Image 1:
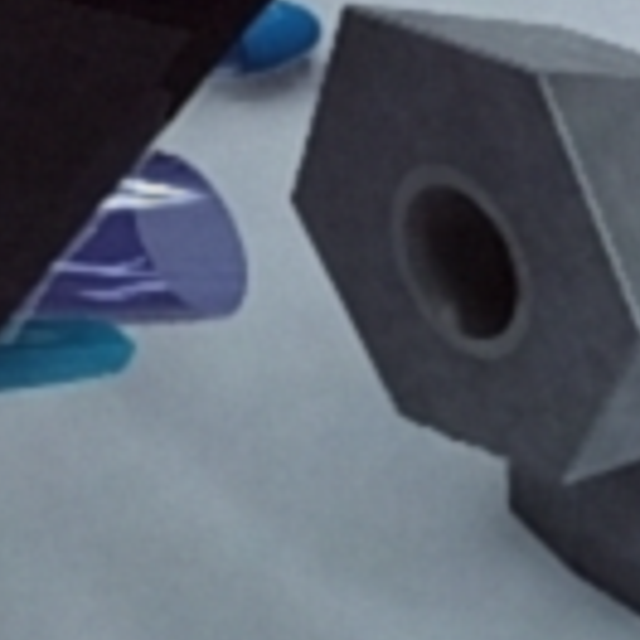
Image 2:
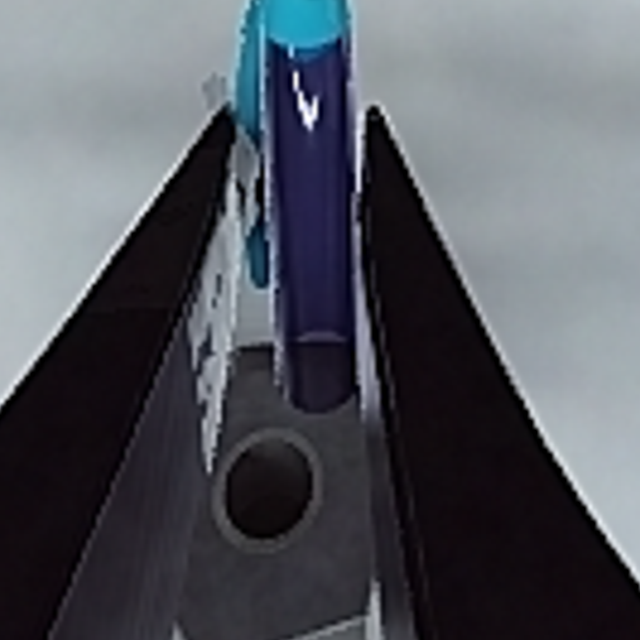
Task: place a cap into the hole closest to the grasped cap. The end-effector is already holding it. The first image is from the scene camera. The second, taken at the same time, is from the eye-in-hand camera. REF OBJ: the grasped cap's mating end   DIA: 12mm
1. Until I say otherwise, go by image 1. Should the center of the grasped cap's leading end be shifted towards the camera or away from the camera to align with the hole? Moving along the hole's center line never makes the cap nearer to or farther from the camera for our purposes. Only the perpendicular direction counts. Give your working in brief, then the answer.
Image 1: leading end at (187, 239), hole at (460, 264)
Image 2: leading end at (319, 368), hole at (268, 486)
Let g be the gap along the axis, d the offset away from image 1's camera, and s the offset downward in image 1
s ≈ -3.6 mm
In image 1 it looks 19.3 mm out along the axis: 0.72 g + 0.69 d + 0.01 s = 19.3
In image 2 it looks 7.9 mm across the axis (right is positive): 0.93 d - 0.38 s = 7.9
Solving: g = 20.1 mm, d = 7.0 mm
Answer: Towards
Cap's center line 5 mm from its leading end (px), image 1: (125, 238)
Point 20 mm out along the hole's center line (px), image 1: (268, 285)
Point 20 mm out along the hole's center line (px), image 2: (262, 374)
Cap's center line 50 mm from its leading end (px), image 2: (308, 65)
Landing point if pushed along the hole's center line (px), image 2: (323, 479)
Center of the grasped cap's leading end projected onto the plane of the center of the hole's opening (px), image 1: (390, 225)
